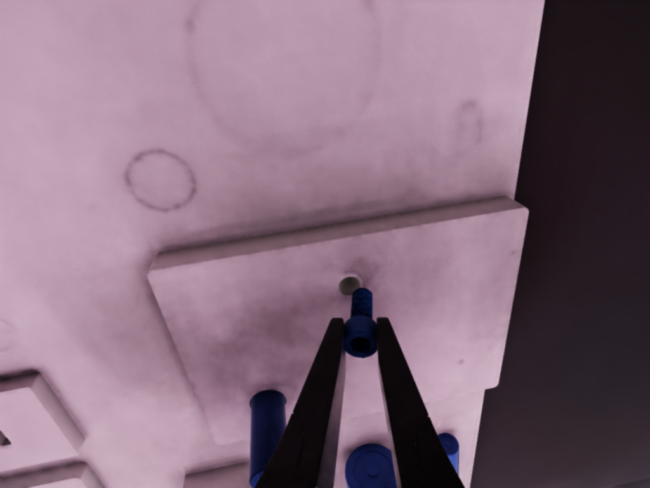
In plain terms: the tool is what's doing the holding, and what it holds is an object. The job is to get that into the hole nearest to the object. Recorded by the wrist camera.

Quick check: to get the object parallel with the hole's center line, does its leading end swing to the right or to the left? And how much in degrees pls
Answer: left, 15 degrees
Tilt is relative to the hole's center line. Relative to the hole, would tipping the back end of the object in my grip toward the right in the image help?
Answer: Yes
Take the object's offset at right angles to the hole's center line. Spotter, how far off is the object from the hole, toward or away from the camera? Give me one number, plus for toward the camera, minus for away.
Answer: -3.8 mm
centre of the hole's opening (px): (349, 286)
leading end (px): (362, 295)
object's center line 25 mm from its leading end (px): (360, 338)
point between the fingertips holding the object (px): (357, 322)
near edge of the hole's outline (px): (346, 277)
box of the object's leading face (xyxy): [352, 286, 372, 303]
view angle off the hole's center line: 37 degrees
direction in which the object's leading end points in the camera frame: [0.11, -0.48, 0.87]
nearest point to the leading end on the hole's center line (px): (351, 291)
